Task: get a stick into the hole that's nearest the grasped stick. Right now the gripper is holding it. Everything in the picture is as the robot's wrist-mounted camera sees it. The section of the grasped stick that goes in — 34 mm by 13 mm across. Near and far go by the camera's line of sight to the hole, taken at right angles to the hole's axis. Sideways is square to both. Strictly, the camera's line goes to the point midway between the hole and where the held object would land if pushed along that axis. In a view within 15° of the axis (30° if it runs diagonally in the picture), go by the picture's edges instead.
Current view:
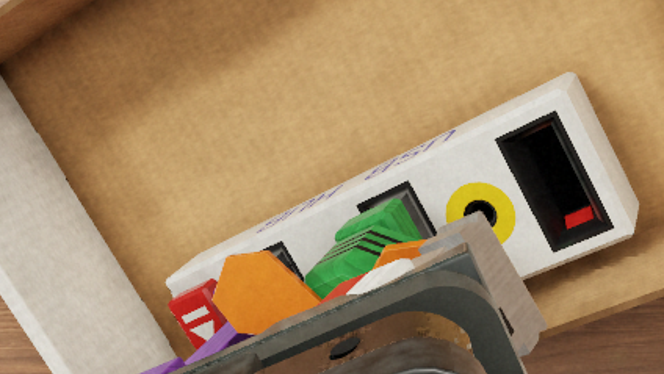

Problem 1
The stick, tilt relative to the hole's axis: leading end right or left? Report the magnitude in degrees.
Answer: Right, 8 degrees
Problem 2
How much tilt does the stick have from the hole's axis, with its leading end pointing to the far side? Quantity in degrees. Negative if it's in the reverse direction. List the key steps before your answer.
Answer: Leading end at (496, 273)
10 mm back along its center line: (480, 292)
If it were straight, that would be at (488, 289)
The difference has a component of 6.9 px to the far side
At about 3.72 px/mm, that's 6.9 / 3.72 = 1.9 mm
Its tail end leans asin(1.9 / 10) = 11° that way, so its leading end points to the near side
=> -11
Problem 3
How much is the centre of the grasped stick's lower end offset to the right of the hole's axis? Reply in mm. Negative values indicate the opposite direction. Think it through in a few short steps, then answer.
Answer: Leading end at (496, 273), hole at (554, 183)
Gap along the axis ≈ 78.5 mm
Pushed straight in, it lands at (544, 178)
Its miss has a component of 11.4 px left
Scale that way ≈ 3.13 px/mm
Offset = 11.4 / 3.13 = 3.6 mm
=> -3.6
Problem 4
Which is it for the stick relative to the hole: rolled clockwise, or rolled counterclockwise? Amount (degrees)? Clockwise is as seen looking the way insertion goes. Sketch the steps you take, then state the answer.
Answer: Across its leading end, its midline runs from (463, 216) to (529, 329)
Matched to the hole, that would run from (465, 215) to (527, 329)
So it's rolled about 2° counterclockwise
=> Counterclockwise, 2 degrees
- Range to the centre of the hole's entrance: 30.5 cm
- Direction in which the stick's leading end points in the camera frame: [0.47, -0.46, 0.75]
